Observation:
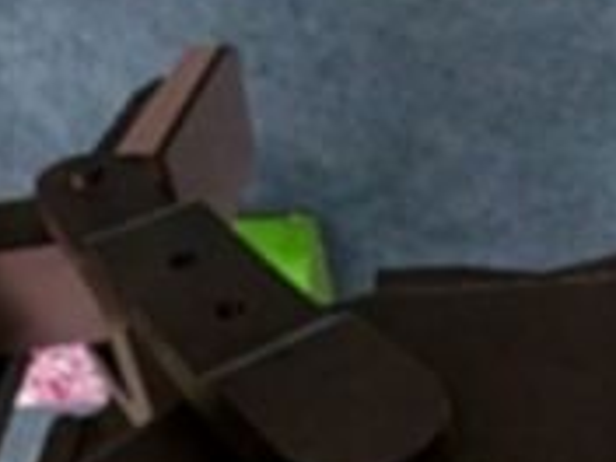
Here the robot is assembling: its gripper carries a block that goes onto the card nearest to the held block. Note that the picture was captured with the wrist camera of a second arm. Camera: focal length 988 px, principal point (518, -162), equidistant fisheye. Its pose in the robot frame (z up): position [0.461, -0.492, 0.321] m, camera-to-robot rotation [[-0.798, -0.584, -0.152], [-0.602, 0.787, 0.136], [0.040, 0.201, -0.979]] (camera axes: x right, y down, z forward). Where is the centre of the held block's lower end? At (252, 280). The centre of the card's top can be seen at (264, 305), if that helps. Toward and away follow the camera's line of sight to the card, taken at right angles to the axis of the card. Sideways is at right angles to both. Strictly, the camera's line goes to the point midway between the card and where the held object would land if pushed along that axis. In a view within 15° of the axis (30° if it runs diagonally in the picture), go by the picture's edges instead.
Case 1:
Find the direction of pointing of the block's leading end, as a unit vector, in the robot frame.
[0.09, -0.07, -0.99]
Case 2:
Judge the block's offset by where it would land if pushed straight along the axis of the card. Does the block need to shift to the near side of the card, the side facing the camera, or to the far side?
far
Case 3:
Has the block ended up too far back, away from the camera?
No
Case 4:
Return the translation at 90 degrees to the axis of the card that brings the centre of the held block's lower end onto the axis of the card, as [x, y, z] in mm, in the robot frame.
[-12.7, 16.1, 0.0]
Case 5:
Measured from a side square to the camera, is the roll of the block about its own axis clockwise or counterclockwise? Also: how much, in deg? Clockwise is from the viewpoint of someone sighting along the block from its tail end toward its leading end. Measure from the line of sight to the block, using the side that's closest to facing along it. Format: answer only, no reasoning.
21 deg counterclockwise
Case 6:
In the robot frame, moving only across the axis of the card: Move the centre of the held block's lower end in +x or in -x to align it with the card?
-x
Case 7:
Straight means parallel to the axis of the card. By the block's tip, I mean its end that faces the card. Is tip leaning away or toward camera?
toward
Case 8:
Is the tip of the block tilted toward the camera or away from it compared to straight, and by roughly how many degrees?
Toward the camera, 5°
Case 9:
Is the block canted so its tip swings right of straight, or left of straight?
Left
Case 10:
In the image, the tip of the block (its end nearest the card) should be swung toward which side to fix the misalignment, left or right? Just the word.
right
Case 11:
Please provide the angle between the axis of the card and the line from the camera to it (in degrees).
40
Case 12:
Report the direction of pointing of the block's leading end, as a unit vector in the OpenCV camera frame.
[-0.07, -0.31, 0.95]
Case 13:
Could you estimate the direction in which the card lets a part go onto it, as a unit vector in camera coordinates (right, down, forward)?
[-0.04, -0.20, 0.98]
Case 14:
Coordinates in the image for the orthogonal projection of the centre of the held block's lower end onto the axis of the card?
(260, 320)
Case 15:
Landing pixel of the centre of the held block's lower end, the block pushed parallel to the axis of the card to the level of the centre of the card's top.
(257, 265)
